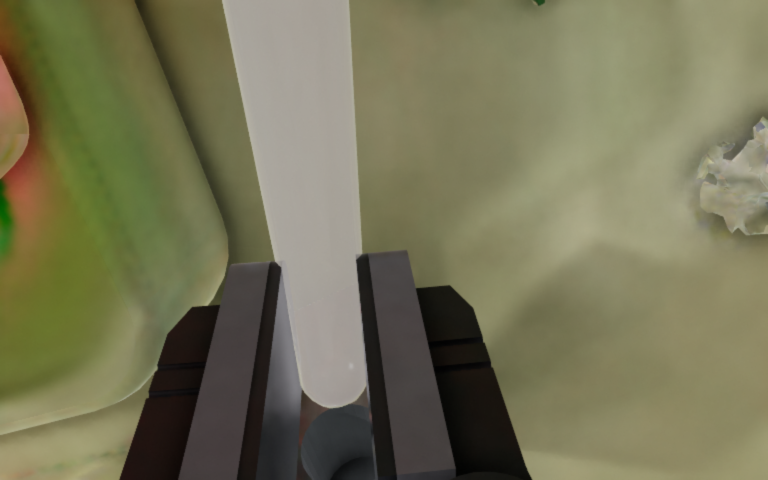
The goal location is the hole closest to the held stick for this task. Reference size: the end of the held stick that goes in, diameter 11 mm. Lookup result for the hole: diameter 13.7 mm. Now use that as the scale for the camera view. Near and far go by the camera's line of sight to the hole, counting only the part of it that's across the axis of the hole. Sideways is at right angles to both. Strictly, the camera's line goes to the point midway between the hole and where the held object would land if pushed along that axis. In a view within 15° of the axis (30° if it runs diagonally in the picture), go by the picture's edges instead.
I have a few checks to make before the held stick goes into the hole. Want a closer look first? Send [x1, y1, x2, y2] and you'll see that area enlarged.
[150, 100, 530, 480]
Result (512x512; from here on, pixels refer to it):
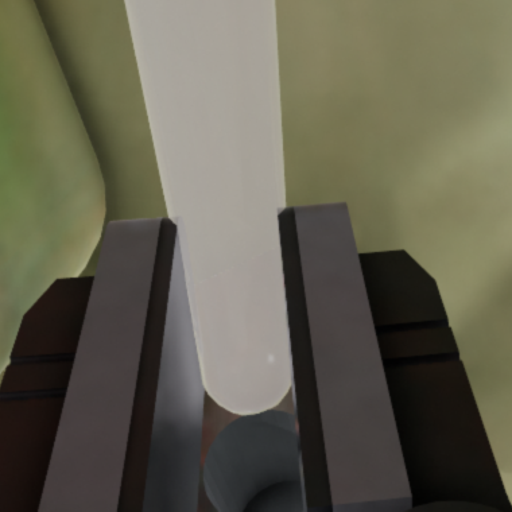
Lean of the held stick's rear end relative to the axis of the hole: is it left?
No
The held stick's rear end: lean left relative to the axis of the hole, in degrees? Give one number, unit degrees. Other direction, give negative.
-10
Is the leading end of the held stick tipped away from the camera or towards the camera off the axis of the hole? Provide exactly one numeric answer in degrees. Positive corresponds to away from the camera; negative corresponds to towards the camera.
-19
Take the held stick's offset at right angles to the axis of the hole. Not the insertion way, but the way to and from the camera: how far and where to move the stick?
4.1 mm closer to the camera
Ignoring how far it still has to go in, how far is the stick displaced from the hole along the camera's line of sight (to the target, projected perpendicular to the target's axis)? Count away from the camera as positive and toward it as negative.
+4.1 mm
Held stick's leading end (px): (253, 402)
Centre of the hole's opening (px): (263, 466)
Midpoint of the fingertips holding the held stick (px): (238, 330)
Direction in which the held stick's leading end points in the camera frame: [0.07, 0.89, 0.45]
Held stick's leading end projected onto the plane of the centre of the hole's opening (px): (263, 430)
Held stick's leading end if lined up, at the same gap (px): (253, 439)
